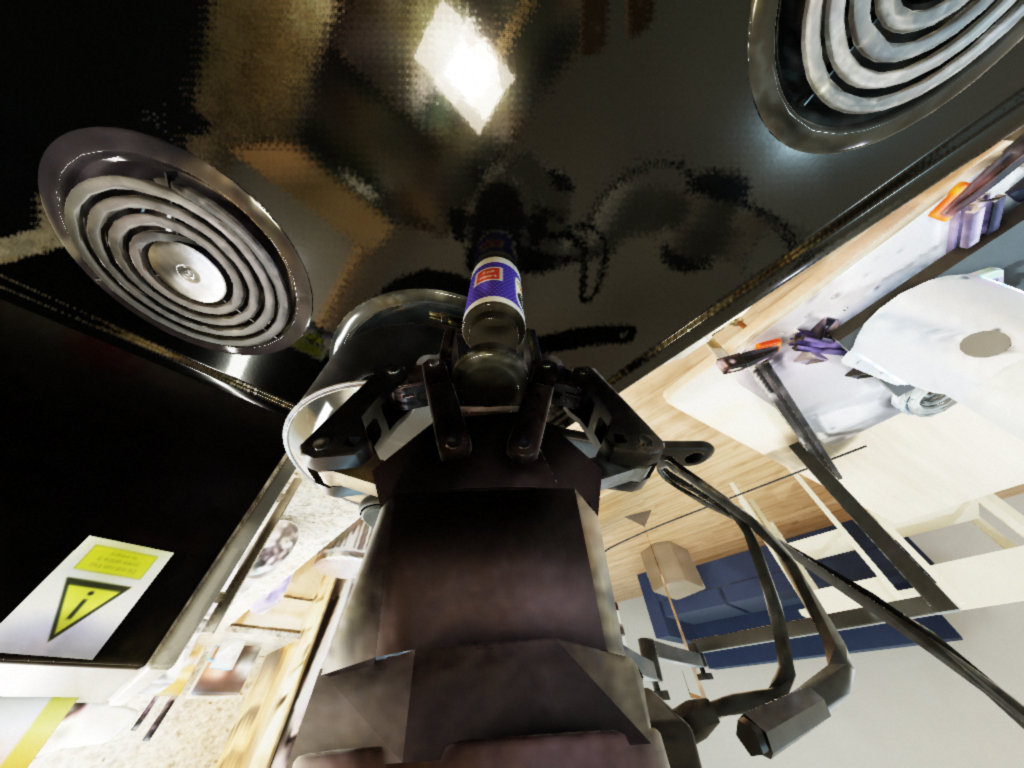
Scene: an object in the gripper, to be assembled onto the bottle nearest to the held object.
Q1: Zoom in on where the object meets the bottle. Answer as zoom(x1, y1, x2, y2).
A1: zoom(440, 250, 580, 390)
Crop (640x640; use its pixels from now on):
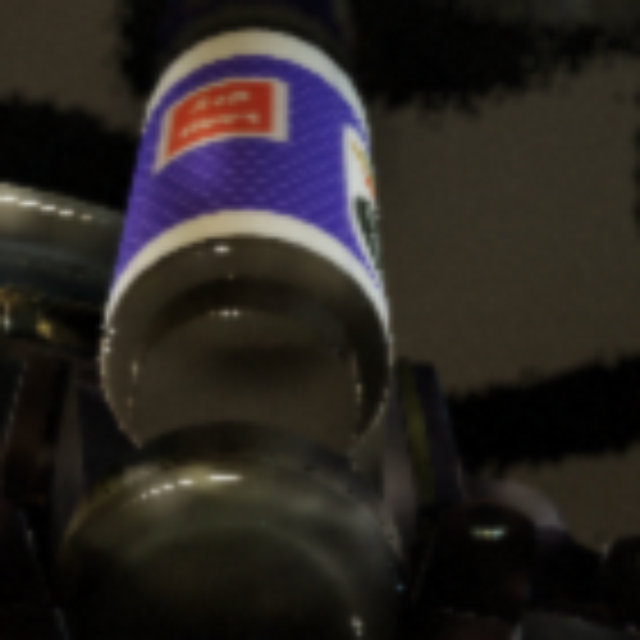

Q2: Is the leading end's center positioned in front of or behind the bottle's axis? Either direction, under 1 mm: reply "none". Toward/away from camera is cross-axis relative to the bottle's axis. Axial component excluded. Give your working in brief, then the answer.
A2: Leading end at [233, 587], bottle at [244, 412]
Gap along the axis ≈ 37.7 mm
Pushed straight on, it lands at [240, 424]
Its miss has a component of 11.8 px away from the viewer
Scale that way ≈ 5.76 px/mm
Offset = 11.8 / 5.76 = 2.0 mm
=> Behind

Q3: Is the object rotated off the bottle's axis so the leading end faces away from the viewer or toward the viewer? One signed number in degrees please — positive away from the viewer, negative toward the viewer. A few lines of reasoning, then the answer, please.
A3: If it were straight, the object would be seen about 40° from end-on
It's seen about 23° from end-on
Its rear end leans 40 - 23 = 17° toward the viewer, so its leading end points away from the viewer
=> 17

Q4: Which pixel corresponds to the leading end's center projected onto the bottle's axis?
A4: [238, 575]
